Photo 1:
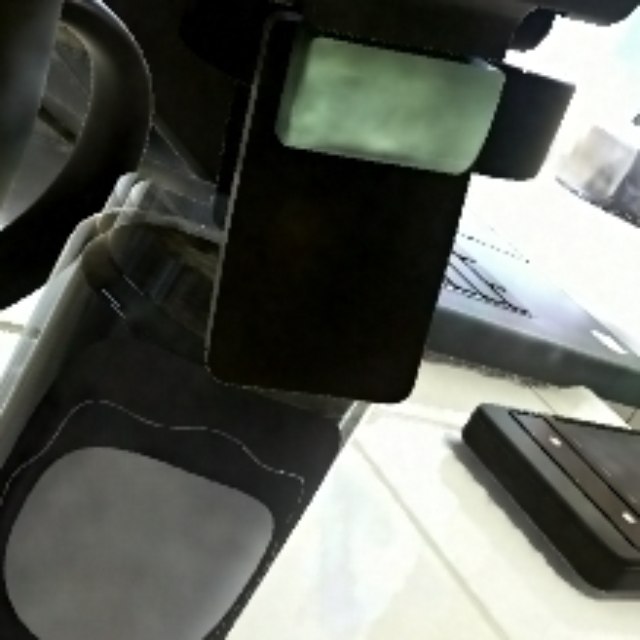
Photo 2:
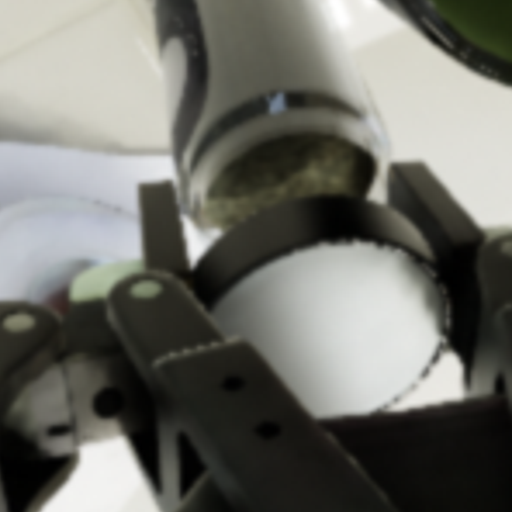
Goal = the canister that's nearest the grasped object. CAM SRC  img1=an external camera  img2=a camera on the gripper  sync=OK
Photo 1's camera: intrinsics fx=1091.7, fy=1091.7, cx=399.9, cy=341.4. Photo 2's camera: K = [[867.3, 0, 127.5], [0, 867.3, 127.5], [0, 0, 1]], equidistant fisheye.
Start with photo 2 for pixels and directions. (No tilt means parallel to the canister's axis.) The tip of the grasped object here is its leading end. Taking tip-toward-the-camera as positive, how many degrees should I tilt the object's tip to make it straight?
9 degrees

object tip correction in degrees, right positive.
2

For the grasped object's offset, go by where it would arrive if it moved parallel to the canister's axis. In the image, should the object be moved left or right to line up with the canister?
Right
